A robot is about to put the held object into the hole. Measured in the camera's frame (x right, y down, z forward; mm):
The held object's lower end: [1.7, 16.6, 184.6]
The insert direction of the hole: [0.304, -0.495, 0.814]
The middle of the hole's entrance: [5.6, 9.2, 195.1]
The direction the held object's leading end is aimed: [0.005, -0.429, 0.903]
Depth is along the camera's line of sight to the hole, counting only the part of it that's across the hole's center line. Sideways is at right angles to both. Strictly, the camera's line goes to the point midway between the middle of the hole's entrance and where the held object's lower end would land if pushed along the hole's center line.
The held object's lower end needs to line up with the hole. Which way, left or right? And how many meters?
Left, 0.0004 m

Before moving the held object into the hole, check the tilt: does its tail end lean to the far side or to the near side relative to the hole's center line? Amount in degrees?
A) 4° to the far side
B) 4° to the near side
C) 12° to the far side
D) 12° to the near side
D

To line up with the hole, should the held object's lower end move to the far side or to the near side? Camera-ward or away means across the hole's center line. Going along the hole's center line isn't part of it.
Near side

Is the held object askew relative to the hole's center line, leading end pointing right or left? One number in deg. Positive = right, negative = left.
-14
